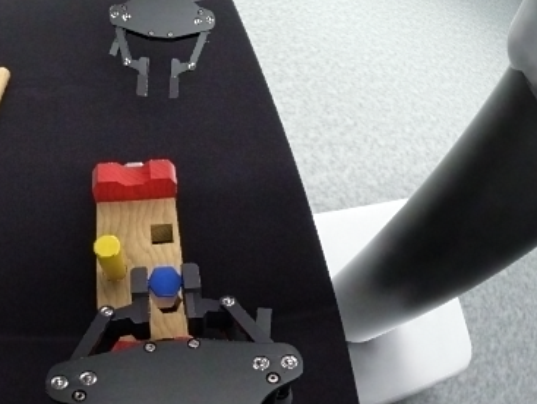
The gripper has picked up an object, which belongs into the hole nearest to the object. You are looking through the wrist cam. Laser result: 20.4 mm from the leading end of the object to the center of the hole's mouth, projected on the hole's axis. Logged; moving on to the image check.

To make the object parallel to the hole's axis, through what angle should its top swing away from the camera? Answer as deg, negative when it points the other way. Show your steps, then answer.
If it were straight, the object would be seen about 16° from end-on
It's seen about 7° from end-on
Its top leans 16 - 7 = 9° nearer to the camera, so its bottom points further from the camera
Answer: +9
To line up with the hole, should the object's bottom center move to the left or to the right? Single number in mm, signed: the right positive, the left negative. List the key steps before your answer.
Bottom at (163, 295), hole at (168, 301)
Gap along the axis ≈ 20.4 mm
Pushed straight in, it lands at (163, 304)
Its miss has a component of 4.5 px to the left
Scale that way ≈ 1.55 px/mm
Offset = 4.5 / 1.55 = 2.9 mm
Answer: +2.9
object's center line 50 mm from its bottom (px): (164, 282)
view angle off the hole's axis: 15°
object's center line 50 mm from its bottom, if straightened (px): (164, 267)
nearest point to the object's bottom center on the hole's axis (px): (168, 292)
